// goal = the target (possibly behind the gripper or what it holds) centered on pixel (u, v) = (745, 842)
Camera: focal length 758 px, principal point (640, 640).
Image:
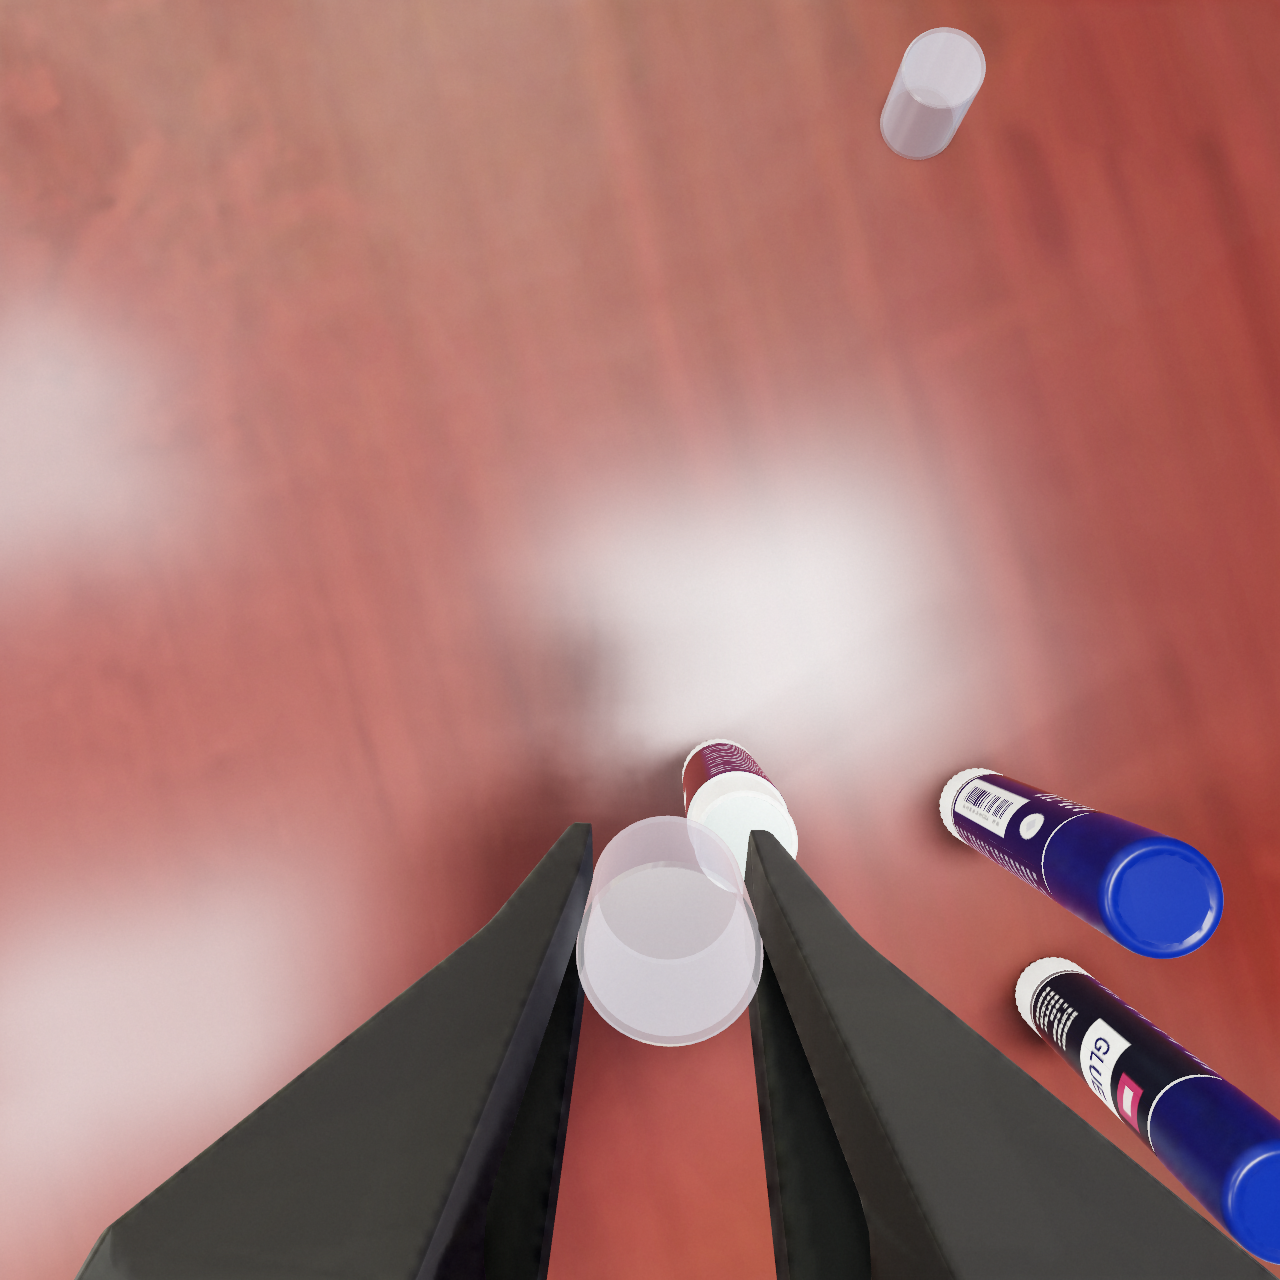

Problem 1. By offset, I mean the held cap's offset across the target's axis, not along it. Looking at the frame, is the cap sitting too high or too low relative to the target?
Too high

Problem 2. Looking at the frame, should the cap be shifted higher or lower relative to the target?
Lower

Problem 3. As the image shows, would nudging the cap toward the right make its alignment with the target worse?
No

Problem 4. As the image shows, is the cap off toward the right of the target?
No

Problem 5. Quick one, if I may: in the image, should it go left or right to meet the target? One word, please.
right

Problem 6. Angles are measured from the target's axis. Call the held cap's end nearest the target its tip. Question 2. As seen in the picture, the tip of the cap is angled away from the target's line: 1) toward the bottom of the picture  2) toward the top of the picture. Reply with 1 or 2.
2

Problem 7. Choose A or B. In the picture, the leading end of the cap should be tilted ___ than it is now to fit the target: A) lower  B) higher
A
